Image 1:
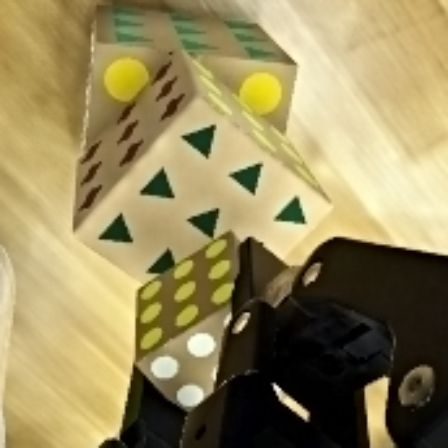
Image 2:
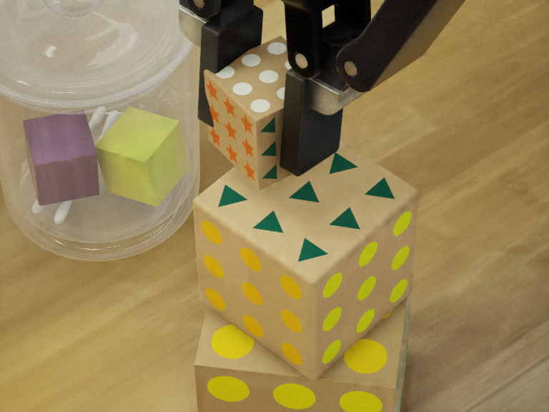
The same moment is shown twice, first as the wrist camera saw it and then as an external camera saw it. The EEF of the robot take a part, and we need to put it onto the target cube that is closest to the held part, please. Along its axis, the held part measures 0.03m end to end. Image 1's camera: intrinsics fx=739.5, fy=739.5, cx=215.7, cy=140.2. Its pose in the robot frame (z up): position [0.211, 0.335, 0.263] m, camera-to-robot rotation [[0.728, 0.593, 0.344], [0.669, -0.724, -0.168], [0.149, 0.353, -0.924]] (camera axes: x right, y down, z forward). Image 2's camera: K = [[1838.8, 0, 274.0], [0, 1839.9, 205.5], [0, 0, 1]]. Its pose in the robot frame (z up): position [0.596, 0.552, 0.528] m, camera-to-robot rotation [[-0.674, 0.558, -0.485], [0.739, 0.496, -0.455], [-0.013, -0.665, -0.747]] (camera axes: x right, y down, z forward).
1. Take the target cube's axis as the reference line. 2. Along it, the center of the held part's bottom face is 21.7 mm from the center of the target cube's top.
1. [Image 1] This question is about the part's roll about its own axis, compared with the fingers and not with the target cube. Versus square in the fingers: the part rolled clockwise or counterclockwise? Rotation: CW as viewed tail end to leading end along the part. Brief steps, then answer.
Across its leading end, its midline runs from [169, 327] to [262, 269]
Square in the fingers, that would run from [178, 335] to [253, 260]
So it's rolled about 14° clockwise
So: clockwise

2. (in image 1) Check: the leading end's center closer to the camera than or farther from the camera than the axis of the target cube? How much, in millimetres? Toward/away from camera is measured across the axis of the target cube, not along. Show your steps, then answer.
Image 1: leading end at [215, 298], target cube at [206, 222]
Image 2: leading end at [271, 147], target cube at [306, 193]
Let g be the gap along the axis, d the offset away from image 1's camera, and s the offset to the right in image 1
s ≈ -3.2 mm
In image 1 it looks 19.7 mm out along the axis: 0.47 g + 0.88 d + 0.01 s = 19.7
In image 2 it looks 14.9 mm out along the axis: 0.67 g - 0.19 d - 0.72 s = 14.9
Solving: g = 21.8 mm, d = 10.8 mm
So: 10.8 mm farther

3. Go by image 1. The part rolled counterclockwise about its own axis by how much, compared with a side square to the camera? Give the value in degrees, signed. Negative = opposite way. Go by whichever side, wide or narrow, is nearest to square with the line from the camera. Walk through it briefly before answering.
Across its leading end, its midline runs from [169, 327] to [262, 269]
Square to the camera, that would run from [159, 307] to [271, 290]
So it's rolled about 27° counterclockwise
So: +27

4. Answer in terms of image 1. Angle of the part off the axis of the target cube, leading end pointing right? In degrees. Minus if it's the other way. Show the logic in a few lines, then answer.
Leading end at [215, 298]
10 mm back along its center line: [218, 321]
If it were straight, that would be at [221, 321]
The difference has a component of 2.8 px left
At about 4.06 px/mm, that's 2.8 / 4.06 = 0.7 mm
Its tail end leans asin(0.7 / 10) = 4° that way, so its leading end points right
So: +4

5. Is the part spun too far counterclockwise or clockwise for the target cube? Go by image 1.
Clockwise

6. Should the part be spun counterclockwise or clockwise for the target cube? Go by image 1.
Counterclockwise
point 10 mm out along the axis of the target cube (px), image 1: [211, 238]
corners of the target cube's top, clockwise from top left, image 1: [199, 93], [336, 208], [212, 334], [69, 236]
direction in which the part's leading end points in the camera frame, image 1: [-0.08, -0.37, 0.93]
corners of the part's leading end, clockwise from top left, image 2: [207, 140], [282, 104], [335, 154], [258, 191]
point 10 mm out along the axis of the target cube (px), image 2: [306, 172]
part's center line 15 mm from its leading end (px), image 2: [269, 112]
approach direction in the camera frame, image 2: [0.01, 0.67, 0.75]
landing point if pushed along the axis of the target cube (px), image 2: [272, 192]
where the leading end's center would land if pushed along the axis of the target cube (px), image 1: [204, 257]

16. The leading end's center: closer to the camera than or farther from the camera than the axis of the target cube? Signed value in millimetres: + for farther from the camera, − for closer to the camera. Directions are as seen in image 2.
+0.6
